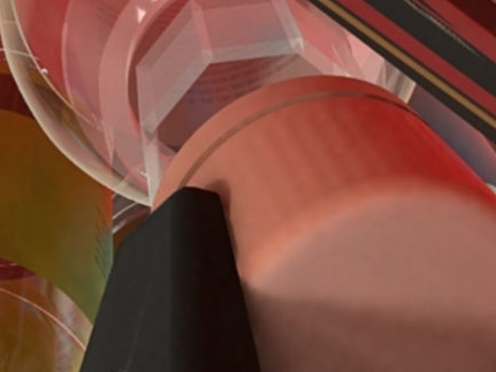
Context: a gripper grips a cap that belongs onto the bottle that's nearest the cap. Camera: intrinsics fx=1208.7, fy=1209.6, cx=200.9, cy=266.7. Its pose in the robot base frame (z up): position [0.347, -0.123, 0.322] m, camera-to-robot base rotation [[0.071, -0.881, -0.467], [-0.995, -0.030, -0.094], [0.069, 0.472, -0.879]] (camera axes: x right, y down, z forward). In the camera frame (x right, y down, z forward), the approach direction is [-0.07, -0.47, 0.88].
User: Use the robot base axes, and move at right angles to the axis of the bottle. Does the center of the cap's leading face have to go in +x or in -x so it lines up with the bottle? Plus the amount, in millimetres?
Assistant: +x, 4.4 mm
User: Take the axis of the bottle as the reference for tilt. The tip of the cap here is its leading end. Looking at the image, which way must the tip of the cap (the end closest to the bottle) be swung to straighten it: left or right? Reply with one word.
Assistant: right
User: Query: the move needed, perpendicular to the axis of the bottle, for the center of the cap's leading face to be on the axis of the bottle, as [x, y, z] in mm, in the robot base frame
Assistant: [4.4, 3.4, 0.0]
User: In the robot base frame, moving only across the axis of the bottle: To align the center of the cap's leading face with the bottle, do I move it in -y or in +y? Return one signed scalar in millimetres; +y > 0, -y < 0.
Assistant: +3.4
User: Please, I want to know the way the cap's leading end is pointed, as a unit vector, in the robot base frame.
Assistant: [0.06, 0.22, -0.97]
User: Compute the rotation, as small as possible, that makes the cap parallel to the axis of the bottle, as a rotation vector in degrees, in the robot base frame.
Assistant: [-13, 3, 0]
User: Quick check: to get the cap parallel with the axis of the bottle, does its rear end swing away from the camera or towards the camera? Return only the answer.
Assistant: towards
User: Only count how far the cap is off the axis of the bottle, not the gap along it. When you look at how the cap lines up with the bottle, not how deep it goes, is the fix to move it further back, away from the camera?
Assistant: No
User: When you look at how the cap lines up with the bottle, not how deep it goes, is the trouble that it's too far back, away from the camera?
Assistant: Yes
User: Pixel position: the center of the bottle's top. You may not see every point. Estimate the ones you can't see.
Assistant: (261, 155)
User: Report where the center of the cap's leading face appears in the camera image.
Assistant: (298, 221)
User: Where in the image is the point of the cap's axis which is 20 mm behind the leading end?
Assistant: (383, 339)
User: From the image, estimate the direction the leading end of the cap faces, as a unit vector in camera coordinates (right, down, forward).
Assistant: [-0.28, -0.51, 0.81]
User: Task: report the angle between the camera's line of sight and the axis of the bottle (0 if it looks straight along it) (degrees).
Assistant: 23.9°
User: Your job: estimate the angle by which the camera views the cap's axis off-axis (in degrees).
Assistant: 36.5°
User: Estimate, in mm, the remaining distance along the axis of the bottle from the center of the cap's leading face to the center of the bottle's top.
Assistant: 5.0 mm
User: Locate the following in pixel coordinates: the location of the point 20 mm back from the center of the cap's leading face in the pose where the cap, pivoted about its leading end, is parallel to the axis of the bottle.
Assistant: (333, 330)
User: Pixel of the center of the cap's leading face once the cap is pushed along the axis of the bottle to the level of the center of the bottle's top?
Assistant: (291, 198)
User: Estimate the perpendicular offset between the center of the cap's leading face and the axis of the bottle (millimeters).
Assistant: 5.6 mm
